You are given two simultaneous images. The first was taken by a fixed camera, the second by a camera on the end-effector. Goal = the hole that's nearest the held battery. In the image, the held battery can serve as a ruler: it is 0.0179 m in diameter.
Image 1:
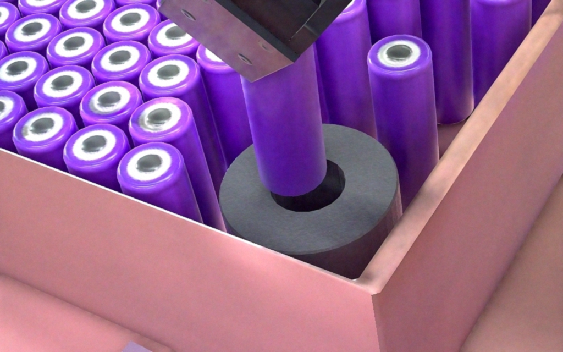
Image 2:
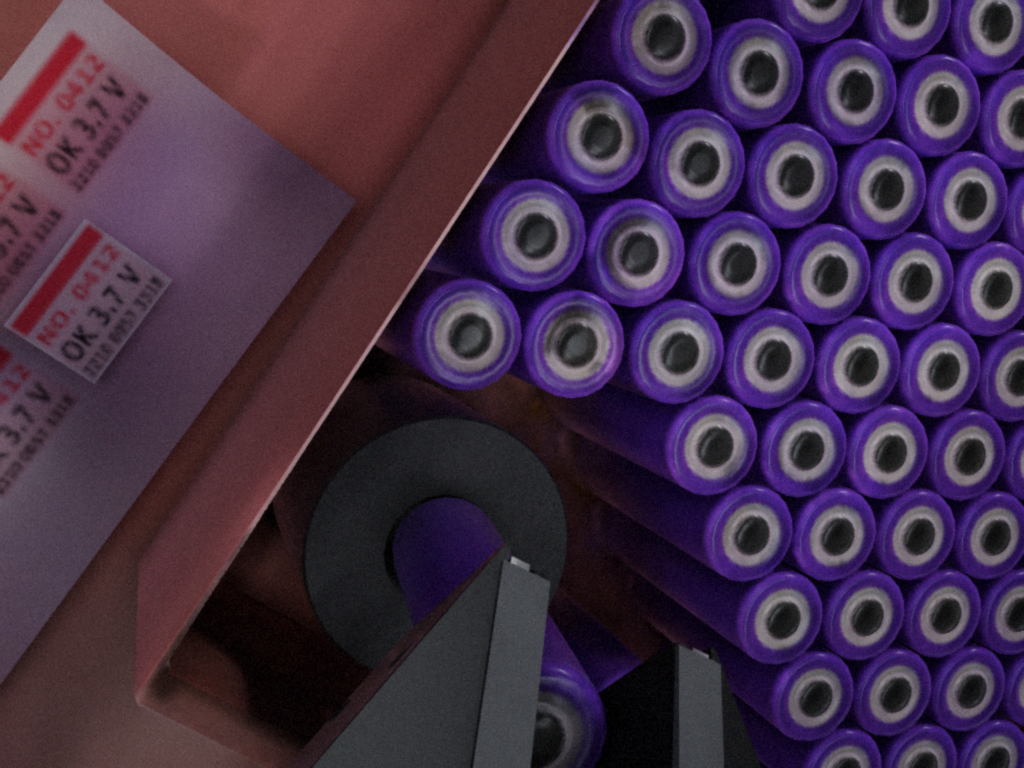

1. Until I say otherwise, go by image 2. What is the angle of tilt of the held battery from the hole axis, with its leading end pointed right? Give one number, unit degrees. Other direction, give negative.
6

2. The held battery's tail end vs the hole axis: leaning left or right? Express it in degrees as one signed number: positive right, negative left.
-6

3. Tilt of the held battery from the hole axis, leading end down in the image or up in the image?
Up

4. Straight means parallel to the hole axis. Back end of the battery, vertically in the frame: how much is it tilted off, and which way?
2°, down

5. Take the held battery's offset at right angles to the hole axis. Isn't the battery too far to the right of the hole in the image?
No

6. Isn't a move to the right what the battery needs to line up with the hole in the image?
Yes

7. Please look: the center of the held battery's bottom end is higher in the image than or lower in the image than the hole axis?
Higher

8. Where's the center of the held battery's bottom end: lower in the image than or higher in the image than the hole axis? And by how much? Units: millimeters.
Higher, 3.0 mm
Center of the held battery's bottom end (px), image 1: (293, 172)
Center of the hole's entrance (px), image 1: (307, 183)
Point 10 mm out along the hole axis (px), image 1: (302, 157)
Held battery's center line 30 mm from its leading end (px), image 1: (281, 93)
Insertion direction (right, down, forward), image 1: [0.16, 0.70, 0.70]
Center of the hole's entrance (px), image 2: (441, 551)
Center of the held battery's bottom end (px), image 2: (444, 545)
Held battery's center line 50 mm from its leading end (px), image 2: (506, 681)
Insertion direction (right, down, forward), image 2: [-0.32, -0.15, 0.94]
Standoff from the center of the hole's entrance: 6.3 mm
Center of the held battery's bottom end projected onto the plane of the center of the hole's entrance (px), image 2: (434, 535)
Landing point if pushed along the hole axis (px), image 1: (296, 188)

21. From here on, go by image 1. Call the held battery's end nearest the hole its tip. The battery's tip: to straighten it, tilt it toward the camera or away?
Toward, by 6°.
